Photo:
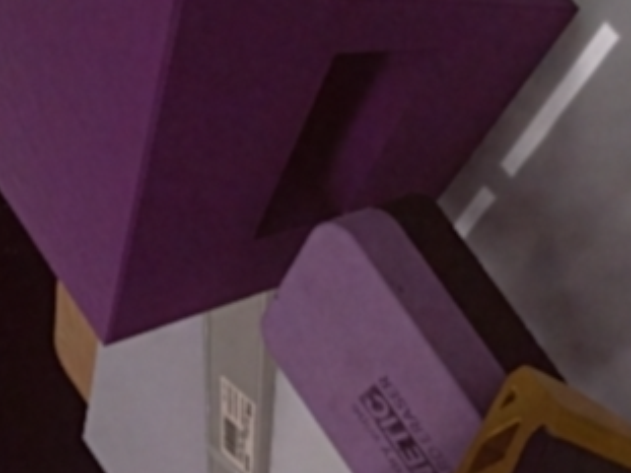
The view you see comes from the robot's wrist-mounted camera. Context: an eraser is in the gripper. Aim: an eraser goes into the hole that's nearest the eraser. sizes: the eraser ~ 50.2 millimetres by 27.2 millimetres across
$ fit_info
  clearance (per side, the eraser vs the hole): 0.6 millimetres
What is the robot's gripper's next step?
Tilt the eraser's tail end 3° to the near side, pivoting on its leading end. Shift the eraser 15.8 mm right and 11.4 mm to the near side. Then guide it straight in.

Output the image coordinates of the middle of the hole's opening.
x=339, y=151

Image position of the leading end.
x=328, y=254

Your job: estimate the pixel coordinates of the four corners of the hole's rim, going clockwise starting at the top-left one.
x=336, y=51, x=441, y=49, x=342, y=216, x=252, y=240

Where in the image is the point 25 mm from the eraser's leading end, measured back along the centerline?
x=389, y=341

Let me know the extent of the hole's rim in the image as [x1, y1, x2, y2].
[252, 49, 441, 240]

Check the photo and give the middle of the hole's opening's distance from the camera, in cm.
14.2 cm

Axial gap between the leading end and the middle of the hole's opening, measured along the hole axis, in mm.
12.5 mm

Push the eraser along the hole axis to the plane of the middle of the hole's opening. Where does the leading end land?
x=298, y=213

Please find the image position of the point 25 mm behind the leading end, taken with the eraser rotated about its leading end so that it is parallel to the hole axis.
x=389, y=340

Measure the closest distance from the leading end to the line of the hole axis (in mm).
19.5 mm
